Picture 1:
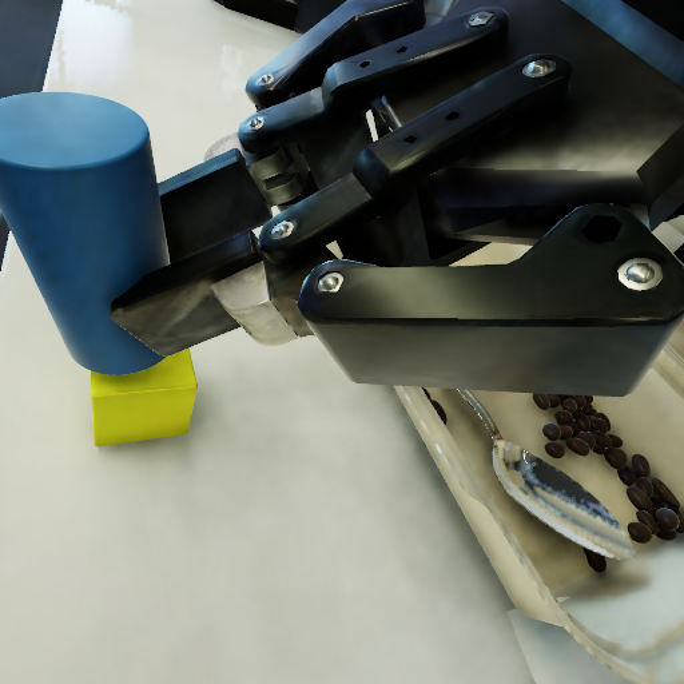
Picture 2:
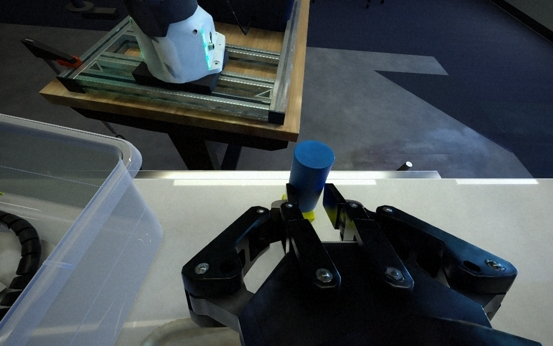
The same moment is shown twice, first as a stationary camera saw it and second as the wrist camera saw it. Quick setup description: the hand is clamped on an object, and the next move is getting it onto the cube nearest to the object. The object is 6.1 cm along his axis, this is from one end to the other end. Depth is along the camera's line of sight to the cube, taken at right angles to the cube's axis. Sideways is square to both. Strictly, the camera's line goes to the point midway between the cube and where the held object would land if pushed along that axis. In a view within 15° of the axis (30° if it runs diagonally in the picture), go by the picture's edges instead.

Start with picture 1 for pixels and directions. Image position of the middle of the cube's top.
(142, 353)
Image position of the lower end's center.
(125, 334)
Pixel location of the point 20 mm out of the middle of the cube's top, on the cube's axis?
(144, 305)
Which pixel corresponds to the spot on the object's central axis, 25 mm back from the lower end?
(106, 268)
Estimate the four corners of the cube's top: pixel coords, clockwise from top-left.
(86, 320), (183, 318), (199, 385), (90, 396)
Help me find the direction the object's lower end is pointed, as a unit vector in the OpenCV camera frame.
[-0.18, 0.64, 0.75]
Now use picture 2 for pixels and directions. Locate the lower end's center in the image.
(301, 199)
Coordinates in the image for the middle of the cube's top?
(298, 206)
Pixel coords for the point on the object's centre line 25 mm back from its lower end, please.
(306, 183)
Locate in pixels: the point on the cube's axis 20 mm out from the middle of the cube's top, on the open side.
(303, 197)
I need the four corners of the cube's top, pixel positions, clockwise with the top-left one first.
(282, 193), (309, 192), (315, 218), (286, 221)
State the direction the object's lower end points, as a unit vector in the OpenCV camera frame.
[-0.07, 0.65, 0.76]
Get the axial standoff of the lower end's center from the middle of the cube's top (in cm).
0.61 cm
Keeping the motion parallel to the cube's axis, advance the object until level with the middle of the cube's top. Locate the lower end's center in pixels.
(300, 201)
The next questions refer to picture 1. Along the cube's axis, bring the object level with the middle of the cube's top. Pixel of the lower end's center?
(125, 347)
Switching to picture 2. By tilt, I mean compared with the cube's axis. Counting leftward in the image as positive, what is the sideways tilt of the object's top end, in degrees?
6.4°
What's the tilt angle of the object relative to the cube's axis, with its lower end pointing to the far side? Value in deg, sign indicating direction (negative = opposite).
-7.9
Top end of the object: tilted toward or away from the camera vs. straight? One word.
away
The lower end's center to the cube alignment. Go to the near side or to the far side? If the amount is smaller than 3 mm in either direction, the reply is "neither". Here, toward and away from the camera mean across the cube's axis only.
near side
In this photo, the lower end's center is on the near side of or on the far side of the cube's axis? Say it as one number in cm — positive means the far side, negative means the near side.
0.51
